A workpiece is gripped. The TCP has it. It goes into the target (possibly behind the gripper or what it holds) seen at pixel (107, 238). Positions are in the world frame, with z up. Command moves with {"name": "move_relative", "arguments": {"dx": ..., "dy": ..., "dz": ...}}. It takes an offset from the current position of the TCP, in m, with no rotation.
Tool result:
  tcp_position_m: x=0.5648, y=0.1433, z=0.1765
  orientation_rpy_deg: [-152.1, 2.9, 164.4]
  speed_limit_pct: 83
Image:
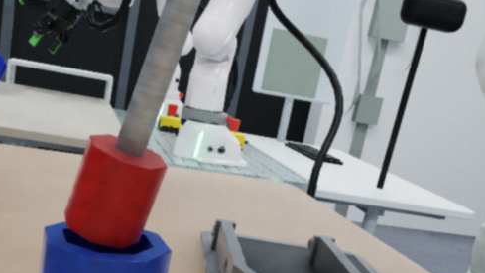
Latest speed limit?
83%

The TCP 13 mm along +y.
{"name": "move_relative", "arguments": {"dx": 0.0000, "dy": 0.0130, "dz": 0.0000}}

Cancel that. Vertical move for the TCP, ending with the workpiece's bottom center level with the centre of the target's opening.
{"name": "move_relative", "arguments": {"dx": 0.0000, "dy": 0.0000, "dz": -0.0028}}
